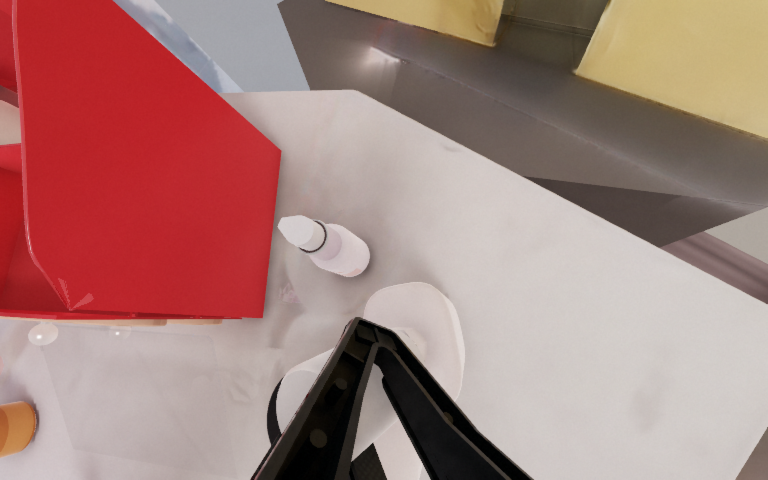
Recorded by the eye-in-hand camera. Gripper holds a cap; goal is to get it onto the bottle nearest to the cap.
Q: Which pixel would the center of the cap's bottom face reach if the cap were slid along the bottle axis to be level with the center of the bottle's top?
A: [404, 358]
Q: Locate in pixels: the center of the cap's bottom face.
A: [389, 368]
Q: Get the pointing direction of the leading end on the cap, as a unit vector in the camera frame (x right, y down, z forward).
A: [0.52, -0.02, 0.85]
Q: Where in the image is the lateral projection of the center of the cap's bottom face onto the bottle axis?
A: [375, 362]
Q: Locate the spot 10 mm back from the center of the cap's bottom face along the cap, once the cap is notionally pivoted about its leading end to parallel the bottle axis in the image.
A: [382, 372]
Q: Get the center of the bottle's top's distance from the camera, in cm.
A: 14.6 cm
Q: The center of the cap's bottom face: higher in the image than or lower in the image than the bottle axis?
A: lower
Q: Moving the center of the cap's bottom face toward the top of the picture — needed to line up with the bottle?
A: yes
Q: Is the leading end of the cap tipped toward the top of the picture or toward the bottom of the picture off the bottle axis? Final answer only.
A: up
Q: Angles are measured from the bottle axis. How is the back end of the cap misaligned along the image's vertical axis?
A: Tilted down
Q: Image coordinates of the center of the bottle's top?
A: [392, 354]
